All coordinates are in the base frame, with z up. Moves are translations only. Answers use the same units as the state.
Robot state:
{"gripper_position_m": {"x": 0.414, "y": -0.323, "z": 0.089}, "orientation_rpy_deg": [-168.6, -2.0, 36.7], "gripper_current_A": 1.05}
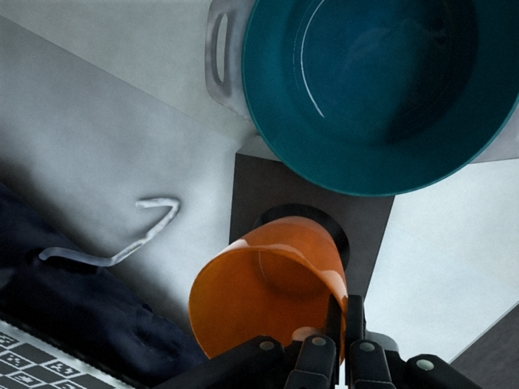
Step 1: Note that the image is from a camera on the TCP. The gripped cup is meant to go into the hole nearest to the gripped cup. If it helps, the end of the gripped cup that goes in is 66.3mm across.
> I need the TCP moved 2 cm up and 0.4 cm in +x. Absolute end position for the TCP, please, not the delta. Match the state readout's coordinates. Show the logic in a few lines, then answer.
Now at {"x": 0.414, "y": -0.323, "z": 0.089}
Move by {"x": 0.004, "y": 0.000, "z": 0.020}
x: 0.414 + 0.004 = 0.418
y: -0.323 + 0.000 = -0.323
z: 0.089 + 0.020 = 0.109
So: {"x": 0.418, "y": -0.323, "z": 0.109}
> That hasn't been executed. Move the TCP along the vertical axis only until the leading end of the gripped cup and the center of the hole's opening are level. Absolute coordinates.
{"x": 0.414, "y": -0.323, "z": 0.085}
